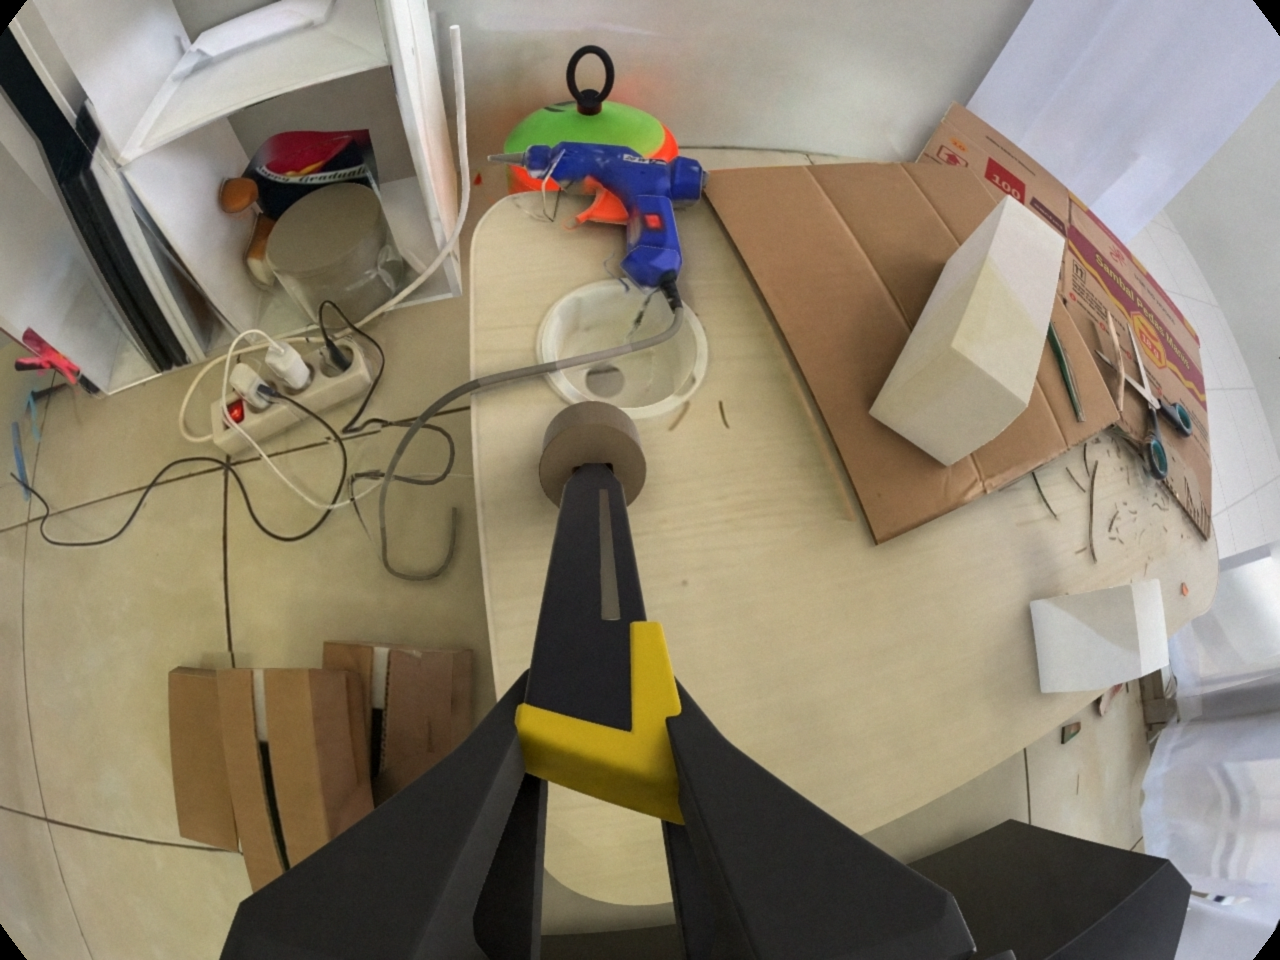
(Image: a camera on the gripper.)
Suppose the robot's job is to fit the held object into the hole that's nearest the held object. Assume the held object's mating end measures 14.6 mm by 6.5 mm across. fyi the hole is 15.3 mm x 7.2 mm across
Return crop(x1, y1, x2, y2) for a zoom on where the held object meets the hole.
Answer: crop(520, 390, 680, 550)
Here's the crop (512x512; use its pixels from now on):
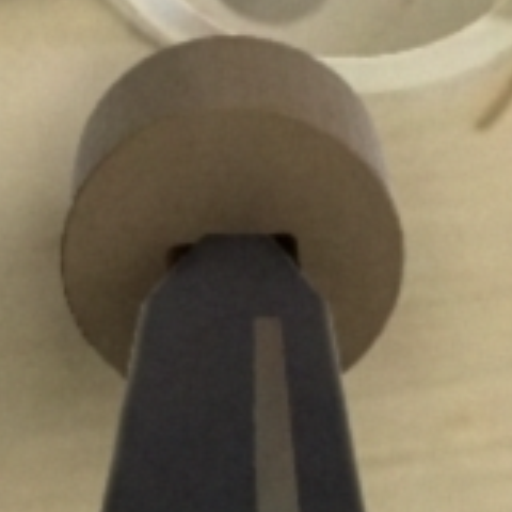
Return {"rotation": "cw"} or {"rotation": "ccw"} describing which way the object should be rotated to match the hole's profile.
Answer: {"rotation": "ccw"}
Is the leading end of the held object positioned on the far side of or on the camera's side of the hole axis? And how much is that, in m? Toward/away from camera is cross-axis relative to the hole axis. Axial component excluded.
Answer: Camera's side, 0.0036 m
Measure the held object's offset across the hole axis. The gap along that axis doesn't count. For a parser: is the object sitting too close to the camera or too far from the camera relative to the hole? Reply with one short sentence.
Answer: It is too close to the camera.
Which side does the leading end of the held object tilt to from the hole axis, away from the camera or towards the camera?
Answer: Away
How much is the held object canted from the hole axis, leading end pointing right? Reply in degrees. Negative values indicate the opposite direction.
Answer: 1
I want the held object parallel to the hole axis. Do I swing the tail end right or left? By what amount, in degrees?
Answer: Right, 1°
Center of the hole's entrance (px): (233, 266)
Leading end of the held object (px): (236, 243)
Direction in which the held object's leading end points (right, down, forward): [-0.08, -0.37, 0.92]
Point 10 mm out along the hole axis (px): (234, 307)
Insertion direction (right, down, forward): [-0.10, -0.46, 0.88]
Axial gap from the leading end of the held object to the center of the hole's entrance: 0.0014 m
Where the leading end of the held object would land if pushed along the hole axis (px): (236, 238)
